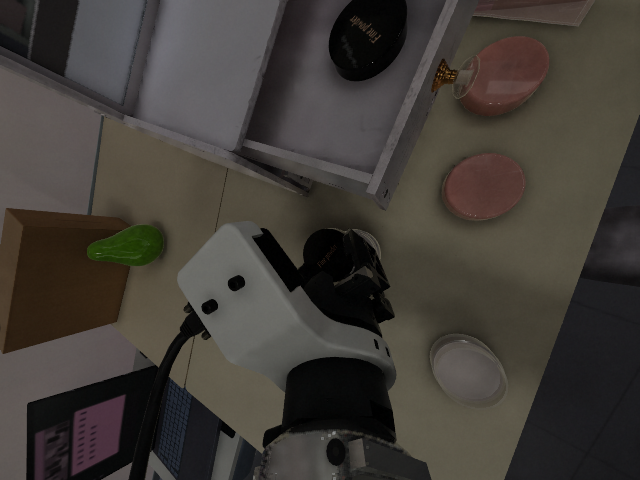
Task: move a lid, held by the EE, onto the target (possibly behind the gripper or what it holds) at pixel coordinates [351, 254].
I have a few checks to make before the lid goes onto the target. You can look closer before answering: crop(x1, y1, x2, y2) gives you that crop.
crop(280, 180, 420, 320)
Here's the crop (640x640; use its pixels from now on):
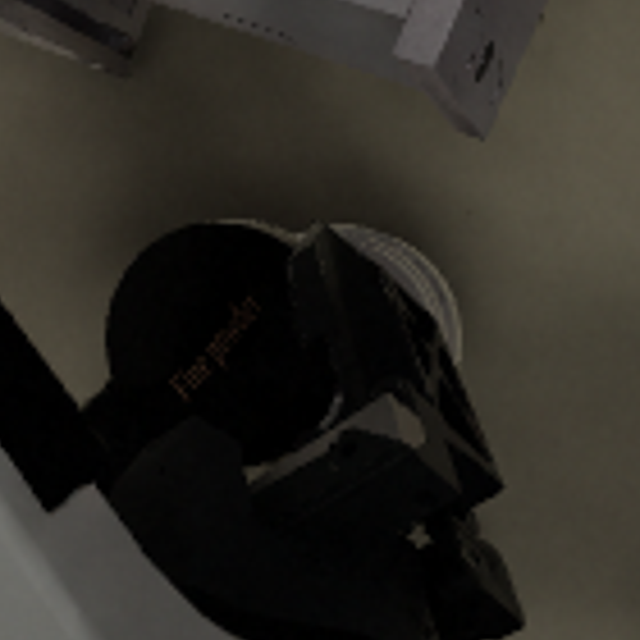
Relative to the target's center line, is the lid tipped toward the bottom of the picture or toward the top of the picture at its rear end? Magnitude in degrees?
Down, 6°
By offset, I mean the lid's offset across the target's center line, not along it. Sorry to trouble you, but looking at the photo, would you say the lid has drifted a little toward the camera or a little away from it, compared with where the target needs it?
away
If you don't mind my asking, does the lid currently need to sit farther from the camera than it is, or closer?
closer
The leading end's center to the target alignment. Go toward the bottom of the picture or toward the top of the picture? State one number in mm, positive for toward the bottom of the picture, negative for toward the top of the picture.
5.0
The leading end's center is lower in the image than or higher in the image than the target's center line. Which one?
Higher
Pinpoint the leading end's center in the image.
(234, 338)
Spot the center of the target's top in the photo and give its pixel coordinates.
(327, 342)
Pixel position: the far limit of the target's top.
(225, 363)
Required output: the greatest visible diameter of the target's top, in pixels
223 px
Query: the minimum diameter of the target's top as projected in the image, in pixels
214 px
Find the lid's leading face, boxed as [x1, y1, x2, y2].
[125, 219, 353, 454]
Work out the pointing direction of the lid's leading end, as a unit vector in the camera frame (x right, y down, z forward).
[0.36, -0.10, 0.93]
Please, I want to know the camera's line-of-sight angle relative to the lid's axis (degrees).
20°
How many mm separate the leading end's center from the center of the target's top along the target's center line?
Unclear when looking along the axis: probably 0 to 12 mm. A look from the side would settle it.
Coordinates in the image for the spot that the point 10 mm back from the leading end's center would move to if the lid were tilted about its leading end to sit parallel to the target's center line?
(218, 340)
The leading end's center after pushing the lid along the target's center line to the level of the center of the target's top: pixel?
(243, 336)
